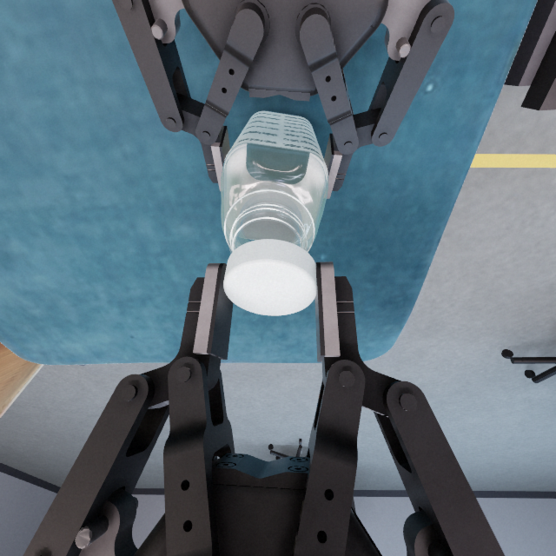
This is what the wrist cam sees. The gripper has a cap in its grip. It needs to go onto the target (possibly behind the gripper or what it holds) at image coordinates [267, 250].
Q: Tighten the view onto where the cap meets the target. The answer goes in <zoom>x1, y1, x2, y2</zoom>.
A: <zoom>190, 170, 330, 310</zoom>
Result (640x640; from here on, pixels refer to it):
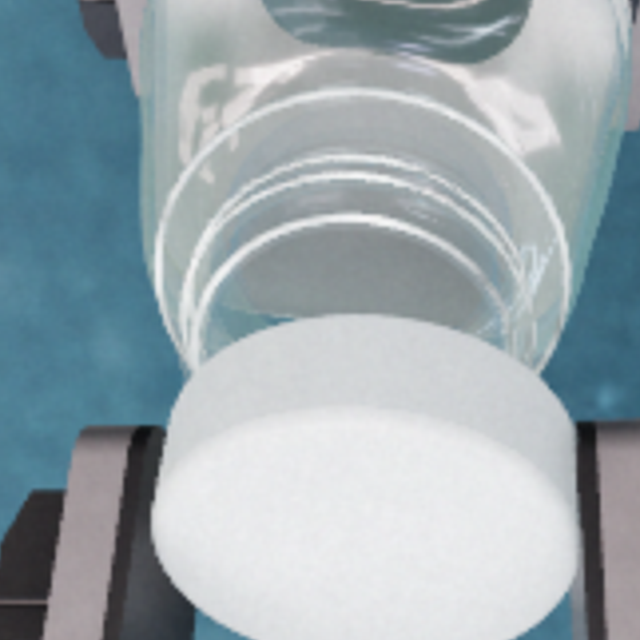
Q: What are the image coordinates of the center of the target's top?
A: [354, 364]
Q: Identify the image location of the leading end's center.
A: [373, 462]
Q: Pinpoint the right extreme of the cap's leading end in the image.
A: [574, 481]
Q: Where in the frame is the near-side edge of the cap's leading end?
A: [387, 314]
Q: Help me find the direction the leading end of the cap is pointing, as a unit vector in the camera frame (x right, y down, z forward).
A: [0.05, -0.79, 0.62]
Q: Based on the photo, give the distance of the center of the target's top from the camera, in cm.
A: 11.8 cm
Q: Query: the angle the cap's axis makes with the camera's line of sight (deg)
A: 51 degrees
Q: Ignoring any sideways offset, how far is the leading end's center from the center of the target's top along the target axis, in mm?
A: 7.8 mm
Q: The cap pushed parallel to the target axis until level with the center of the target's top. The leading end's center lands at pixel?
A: [376, 414]
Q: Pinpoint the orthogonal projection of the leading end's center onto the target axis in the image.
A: [349, 411]
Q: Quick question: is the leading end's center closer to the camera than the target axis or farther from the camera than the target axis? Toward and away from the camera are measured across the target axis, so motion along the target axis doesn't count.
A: Farther
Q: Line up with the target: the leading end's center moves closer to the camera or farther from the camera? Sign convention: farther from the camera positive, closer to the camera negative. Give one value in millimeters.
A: -5.8
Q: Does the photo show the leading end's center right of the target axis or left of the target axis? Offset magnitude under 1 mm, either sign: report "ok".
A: Right
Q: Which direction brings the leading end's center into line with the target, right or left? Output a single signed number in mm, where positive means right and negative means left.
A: -2.6
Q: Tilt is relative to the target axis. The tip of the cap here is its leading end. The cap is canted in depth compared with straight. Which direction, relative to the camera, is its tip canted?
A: Toward the camera
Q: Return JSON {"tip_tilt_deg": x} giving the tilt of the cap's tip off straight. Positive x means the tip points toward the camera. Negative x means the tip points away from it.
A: {"tip_tilt_deg": 12}
